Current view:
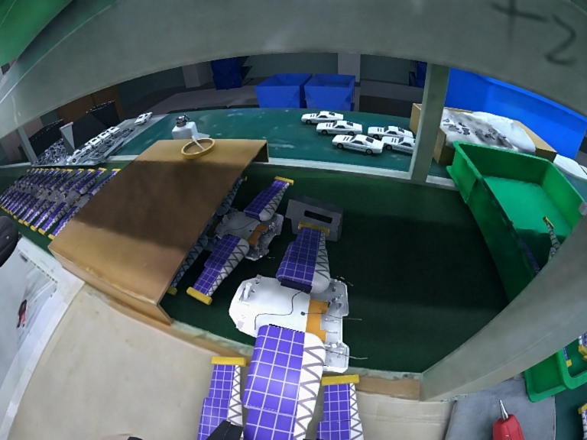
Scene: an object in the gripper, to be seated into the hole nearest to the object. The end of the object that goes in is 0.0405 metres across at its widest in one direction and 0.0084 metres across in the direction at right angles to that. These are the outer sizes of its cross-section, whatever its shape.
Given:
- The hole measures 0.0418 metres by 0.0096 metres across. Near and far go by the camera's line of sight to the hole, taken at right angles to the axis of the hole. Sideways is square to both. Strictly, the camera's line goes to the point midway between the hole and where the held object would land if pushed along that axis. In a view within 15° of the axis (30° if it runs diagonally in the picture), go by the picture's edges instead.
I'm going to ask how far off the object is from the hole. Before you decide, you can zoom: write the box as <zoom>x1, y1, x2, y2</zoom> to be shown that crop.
<zoom>250, 190, 370, 310</zoom>
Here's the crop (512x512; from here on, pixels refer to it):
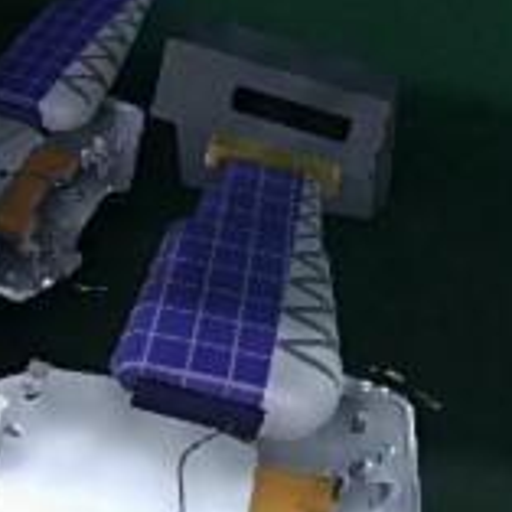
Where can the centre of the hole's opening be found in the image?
[290, 114]
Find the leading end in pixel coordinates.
[273, 157]
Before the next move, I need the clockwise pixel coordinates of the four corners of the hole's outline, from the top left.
[235, 83], [353, 119], [345, 144], [229, 109]
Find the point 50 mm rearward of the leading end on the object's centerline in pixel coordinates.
[260, 243]
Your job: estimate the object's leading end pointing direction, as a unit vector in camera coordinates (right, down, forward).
[0.14, -0.44, 0.89]
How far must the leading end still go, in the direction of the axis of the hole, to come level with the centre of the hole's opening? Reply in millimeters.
Unclear at this size: about 14 to 52 mm. A closer look would help.
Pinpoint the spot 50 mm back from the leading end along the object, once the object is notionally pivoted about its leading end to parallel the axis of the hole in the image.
[242, 228]
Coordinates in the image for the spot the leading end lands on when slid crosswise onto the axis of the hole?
[273, 152]
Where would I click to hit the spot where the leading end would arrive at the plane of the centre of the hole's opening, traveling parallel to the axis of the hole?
[290, 118]
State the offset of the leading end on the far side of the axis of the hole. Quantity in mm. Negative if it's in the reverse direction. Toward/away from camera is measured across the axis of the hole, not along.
+1
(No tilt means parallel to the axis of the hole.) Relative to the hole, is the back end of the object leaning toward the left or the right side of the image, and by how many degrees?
Toward the right side, 7 degrees
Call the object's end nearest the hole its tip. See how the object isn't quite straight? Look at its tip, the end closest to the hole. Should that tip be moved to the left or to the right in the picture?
Right
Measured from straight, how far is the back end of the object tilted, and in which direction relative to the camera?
2°, away from the camera
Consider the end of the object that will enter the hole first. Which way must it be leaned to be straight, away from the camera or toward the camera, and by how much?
Away from the camera, 2°
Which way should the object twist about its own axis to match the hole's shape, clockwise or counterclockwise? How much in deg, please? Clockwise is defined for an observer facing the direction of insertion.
Counterclockwise, 1 degree
